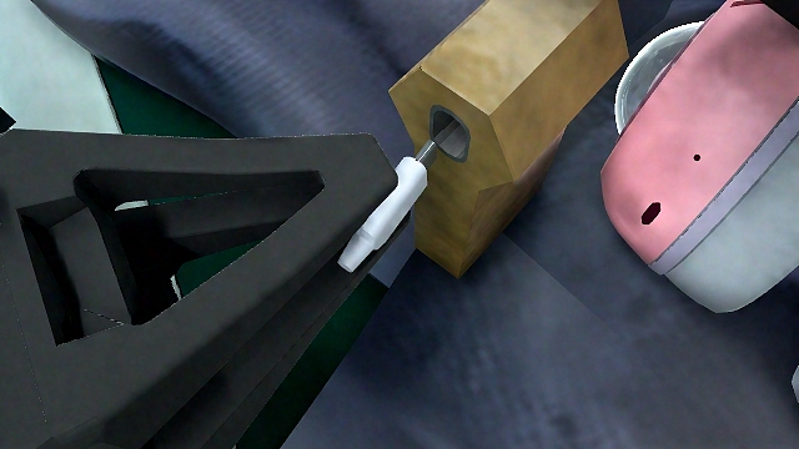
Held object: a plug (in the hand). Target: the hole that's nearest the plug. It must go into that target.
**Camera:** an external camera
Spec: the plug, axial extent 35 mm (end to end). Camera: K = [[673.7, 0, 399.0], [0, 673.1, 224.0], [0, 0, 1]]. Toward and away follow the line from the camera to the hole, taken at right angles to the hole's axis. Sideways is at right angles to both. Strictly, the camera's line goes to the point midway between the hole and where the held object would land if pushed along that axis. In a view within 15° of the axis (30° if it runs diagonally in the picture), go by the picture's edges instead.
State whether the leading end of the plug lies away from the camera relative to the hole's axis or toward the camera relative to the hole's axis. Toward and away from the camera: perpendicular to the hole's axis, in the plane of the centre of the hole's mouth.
Away

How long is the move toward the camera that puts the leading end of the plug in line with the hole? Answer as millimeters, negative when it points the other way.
6

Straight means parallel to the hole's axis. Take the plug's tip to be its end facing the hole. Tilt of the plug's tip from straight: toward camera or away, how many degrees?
Toward, 2°
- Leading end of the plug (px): [432, 149]
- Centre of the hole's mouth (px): [449, 134]
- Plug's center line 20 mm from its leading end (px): [383, 215]
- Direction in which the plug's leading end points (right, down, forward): [0.57, -0.77, 0.29]
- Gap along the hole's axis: 3 mm
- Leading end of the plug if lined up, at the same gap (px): [440, 142]
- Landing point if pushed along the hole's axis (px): [440, 141]
